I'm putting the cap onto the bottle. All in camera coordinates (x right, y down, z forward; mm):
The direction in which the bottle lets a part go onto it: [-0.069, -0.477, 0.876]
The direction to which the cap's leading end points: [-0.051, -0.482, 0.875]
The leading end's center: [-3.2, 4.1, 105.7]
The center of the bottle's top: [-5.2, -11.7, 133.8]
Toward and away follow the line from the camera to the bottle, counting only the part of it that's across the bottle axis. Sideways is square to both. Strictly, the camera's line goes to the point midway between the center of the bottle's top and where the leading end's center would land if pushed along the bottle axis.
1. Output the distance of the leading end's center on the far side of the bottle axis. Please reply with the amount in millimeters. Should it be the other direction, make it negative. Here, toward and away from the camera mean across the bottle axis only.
0.5

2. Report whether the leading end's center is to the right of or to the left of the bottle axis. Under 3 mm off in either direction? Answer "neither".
neither

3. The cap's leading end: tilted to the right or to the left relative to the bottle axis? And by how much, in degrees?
1 deg right
